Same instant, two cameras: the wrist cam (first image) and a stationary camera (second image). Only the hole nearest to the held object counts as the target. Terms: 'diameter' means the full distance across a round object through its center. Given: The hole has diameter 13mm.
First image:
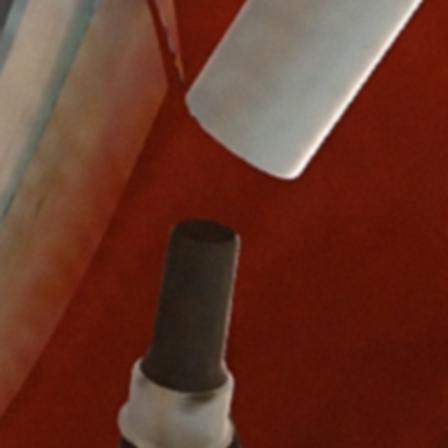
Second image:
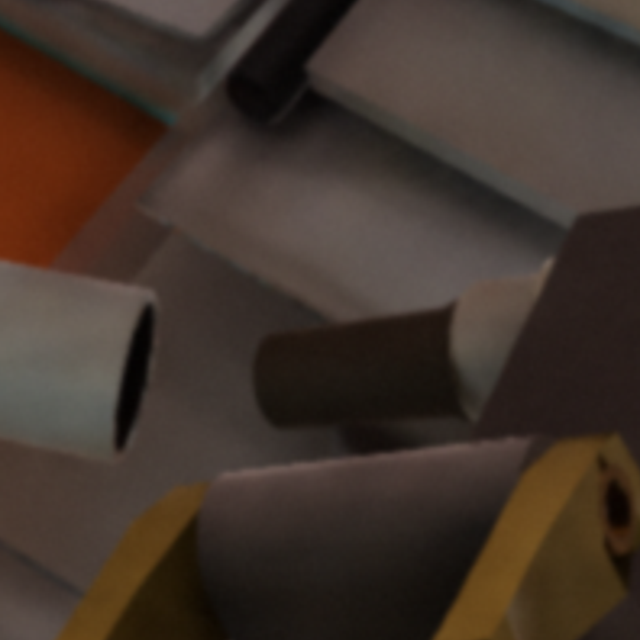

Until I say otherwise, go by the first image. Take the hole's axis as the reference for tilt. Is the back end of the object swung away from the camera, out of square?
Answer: Yes
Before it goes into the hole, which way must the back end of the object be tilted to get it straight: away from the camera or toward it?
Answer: The back end must be tilted 5° toward the camera.
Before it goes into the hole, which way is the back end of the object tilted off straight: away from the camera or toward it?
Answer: The back end is tilted 5° away from the camera.
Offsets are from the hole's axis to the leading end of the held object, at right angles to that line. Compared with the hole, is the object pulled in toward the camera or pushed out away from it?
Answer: Pushed out
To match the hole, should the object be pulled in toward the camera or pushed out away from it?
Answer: Pulled in
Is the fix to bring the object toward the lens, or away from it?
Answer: Toward the lens, 0.7 mm.
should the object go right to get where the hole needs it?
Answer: no
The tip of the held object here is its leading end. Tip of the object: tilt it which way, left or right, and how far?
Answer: 23° to the right
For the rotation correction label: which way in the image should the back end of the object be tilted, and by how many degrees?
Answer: Left, 23°
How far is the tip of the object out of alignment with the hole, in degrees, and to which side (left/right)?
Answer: 23 degrees, left
